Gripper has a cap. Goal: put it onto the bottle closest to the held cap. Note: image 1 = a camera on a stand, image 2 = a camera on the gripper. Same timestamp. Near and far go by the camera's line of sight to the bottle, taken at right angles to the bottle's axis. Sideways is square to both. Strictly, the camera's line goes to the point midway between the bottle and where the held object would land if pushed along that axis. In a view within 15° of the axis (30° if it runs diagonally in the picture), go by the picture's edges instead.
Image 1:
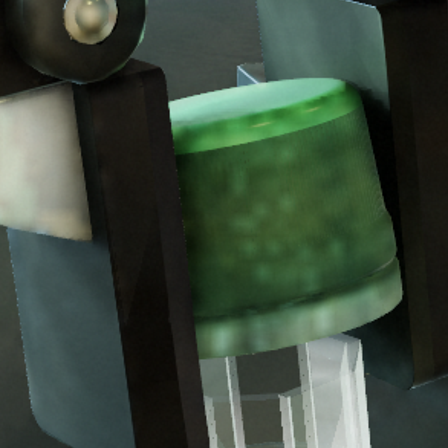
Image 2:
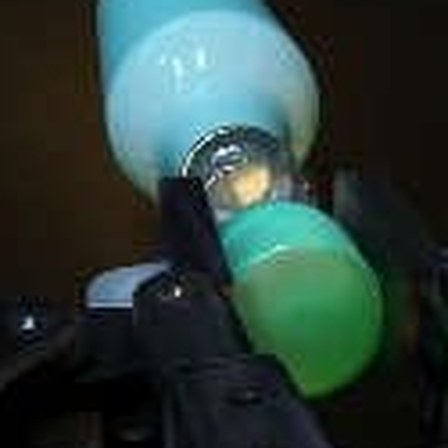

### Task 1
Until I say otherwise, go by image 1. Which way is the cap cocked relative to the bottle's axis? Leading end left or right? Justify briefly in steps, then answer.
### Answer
Leading end at [267, 322]
20 mm back along its center line: [226, 110]
If it were straight, that would be at [245, 115]
The difference has a component of 18.4 px left
At about 11.05 px/mm, that's 18.4 / 11.05 = 1.7 mm
Its tail end leans asin(1.7 / 20) = 5° that way, so its leading end points right
So: Right

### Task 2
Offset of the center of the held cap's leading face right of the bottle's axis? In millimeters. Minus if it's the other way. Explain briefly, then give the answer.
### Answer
Leading end at [267, 322], bottle at [254, 361]
Gap along the axis ≈ 4.1 mm
Pushed straight on, it lands at [271, 363]
Its miss has a component of 16.2 px right
Scale that way ≈ 10.72 px/mm
Offset = 16.2 / 10.72 = 1.5 mm
So: 1.5

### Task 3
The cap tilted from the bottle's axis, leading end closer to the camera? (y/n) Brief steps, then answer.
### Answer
If it were straight, the cap would be seen about 69° from end-on
It's seen about 78° from end-on
Its tail end leans 78 - 69 = 9° farther from the camera, so its leading end points closer to the camera
So: Yes

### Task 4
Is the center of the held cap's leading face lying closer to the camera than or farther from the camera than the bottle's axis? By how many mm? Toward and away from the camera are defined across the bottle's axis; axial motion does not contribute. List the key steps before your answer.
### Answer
Image 1: leading end at [267, 322], bottle at [254, 361]
Image 2: leading end at [275, 276], bottle at [266, 255]
Let g be the gap along the axis, d the offset away from image 1's camera, and s the offset to the right in image 1
s ≈ 1.5 mm
In image 1 it looks 3.5 mm out along the axis: 0.93 g + 0.36 d = 3.5
In image 2 it looks 0.2 mm across the axis (right is positive): 0.77 d + 0.64 s = 0.2
Solving: g = 4.1 mm, d = -1.0 mm
So: Closer, 1.0 mm
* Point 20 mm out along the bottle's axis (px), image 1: [233, 157]
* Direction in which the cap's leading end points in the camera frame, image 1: [0.19, 0.96, 0.22]
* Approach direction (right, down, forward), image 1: [0.11, 0.92, 0.37]
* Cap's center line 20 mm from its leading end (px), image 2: [302, 321]
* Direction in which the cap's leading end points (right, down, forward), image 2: [0.00, -0.23, 0.97]
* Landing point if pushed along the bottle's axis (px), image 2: [270, 264]
